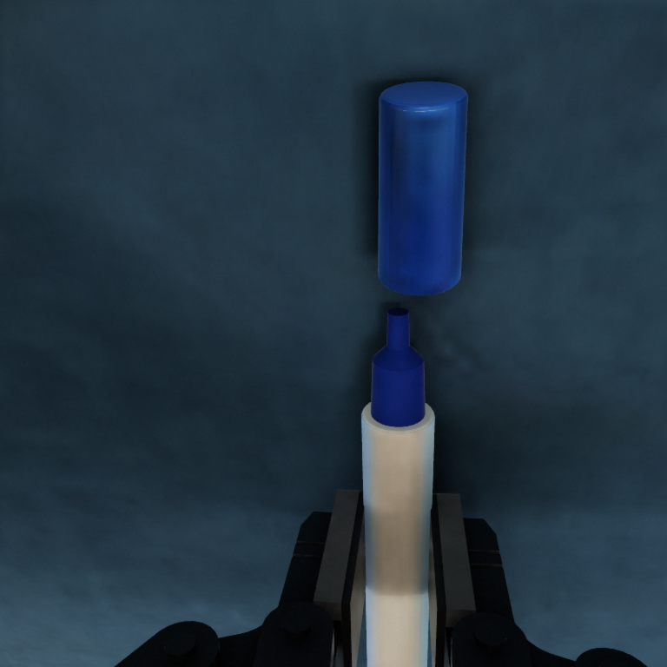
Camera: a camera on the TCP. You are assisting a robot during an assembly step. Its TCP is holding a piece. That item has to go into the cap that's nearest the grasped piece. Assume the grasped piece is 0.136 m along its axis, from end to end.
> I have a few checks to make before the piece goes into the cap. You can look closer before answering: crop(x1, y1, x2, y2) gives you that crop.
crop(240, 120, 570, 450)
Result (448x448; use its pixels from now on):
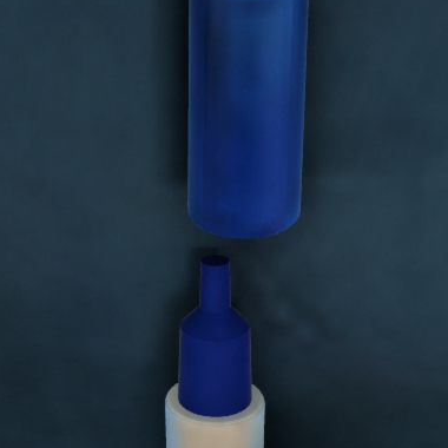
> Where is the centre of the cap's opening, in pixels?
(243, 209)
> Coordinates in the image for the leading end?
(215, 260)
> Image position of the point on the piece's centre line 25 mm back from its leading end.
(214, 414)
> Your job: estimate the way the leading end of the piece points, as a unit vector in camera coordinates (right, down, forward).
[-0.04, -0.91, -0.41]
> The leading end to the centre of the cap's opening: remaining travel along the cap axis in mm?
11 mm
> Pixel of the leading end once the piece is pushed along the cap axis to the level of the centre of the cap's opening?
(215, 192)
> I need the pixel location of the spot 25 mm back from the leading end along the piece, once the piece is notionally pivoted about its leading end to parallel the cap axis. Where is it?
(215, 394)
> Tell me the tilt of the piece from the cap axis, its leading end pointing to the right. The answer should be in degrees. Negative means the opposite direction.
0
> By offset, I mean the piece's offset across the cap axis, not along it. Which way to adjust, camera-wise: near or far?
Near.
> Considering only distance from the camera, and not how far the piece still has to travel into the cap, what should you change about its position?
Move it closer to the camera
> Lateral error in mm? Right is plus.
-4 mm
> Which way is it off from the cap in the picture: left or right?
Left
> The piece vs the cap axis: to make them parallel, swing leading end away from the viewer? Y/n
no
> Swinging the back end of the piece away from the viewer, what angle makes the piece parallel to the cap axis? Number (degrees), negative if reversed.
11
